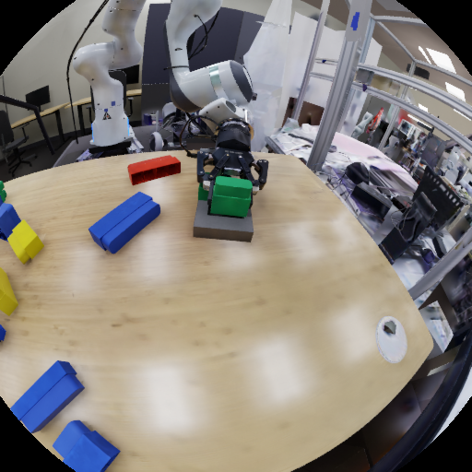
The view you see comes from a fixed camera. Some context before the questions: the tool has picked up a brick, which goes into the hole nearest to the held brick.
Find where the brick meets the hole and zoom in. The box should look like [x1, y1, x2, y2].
[180, 140, 280, 240]
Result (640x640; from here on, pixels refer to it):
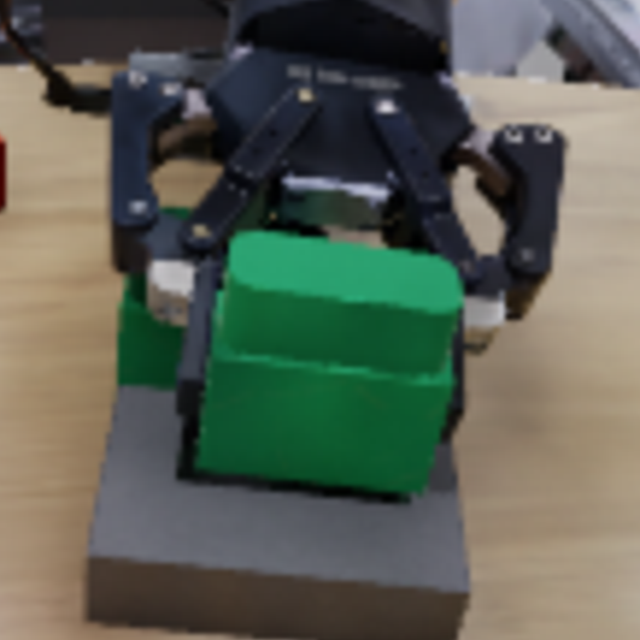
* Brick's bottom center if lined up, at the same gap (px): (296, 446)
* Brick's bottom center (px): (311, 446)
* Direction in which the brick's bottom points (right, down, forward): [-0.17, 0.68, 0.71]
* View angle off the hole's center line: 51°

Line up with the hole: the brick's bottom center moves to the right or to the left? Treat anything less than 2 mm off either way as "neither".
Left

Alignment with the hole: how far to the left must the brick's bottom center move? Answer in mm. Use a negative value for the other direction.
4.1
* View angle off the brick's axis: 52°
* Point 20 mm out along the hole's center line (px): (304, 398)
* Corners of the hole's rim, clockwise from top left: (184, 407), (404, 431), (410, 506), (175, 481)
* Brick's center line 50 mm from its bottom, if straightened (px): (338, 295)

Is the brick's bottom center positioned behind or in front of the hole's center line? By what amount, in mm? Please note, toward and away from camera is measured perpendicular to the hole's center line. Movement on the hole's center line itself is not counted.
Can't tell exactly from this view: somewhere between 3.0 mm in front and 9.0 mm behind. I'd look again from closer, or from another side.
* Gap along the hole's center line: 3.2 mm
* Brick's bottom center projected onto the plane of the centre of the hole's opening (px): (309, 455)
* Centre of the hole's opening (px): (294, 454)
